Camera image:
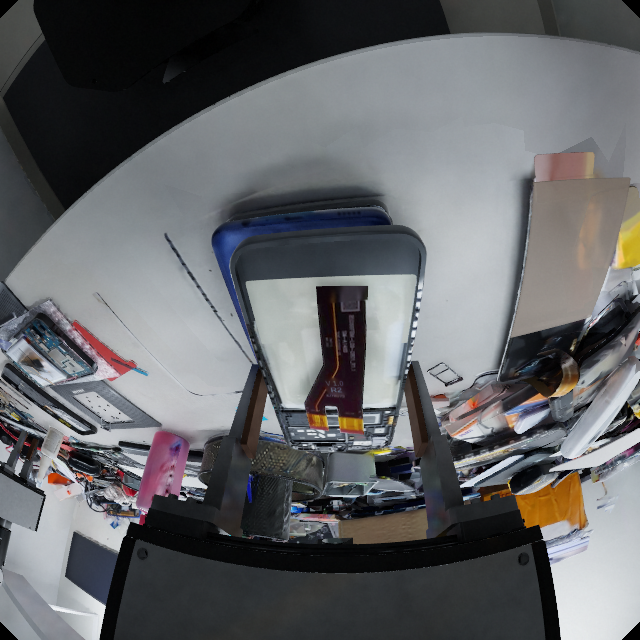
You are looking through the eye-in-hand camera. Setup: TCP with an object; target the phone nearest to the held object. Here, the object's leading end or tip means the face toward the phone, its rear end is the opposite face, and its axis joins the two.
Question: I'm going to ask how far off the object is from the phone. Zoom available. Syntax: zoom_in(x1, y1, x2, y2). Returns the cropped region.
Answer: zoom_in(60, 150, 450, 540)
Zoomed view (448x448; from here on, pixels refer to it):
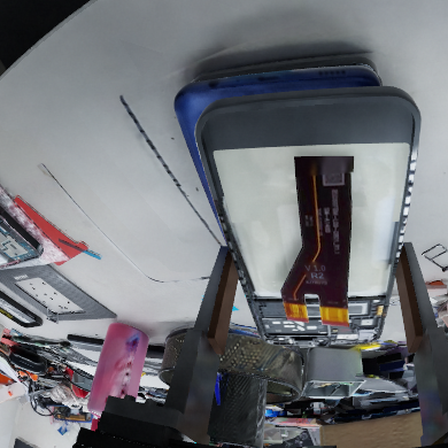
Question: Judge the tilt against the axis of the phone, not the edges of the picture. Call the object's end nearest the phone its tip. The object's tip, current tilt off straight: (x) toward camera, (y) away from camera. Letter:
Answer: y
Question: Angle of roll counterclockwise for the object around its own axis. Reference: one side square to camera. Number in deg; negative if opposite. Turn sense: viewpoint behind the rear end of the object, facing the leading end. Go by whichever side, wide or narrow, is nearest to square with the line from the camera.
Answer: 3
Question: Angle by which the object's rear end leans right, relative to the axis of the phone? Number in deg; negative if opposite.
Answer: -1
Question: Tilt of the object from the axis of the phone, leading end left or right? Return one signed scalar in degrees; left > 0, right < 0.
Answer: -1
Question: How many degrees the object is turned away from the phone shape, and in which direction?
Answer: 2° clockwise
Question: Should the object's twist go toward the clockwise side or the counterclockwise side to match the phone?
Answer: counterclockwise
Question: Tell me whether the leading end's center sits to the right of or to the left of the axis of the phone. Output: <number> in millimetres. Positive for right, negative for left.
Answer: 9
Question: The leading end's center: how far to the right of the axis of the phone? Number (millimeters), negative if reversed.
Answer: 9
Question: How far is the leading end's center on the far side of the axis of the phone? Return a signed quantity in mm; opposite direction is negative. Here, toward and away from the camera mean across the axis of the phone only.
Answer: 0
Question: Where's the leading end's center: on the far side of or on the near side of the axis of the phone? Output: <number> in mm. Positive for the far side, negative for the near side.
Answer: 0
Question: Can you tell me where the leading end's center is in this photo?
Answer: [316, 257]
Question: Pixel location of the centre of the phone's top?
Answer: [296, 236]
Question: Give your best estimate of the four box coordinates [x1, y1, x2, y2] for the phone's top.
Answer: [167, 75, 381, 312]
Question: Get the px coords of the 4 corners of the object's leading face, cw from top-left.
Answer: [191, 97], [420, 86], [378, 334], [263, 336]
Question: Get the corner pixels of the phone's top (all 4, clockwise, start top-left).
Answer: [167, 97], [381, 75], [366, 308], [255, 312]
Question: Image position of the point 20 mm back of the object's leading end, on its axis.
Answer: [315, 293]
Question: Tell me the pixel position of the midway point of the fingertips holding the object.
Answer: [316, 258]
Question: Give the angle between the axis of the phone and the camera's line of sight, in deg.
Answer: 51 degrees
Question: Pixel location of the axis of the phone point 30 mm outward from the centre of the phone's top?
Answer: [294, 291]
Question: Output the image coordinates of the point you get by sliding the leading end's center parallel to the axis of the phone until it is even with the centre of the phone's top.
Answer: [315, 237]
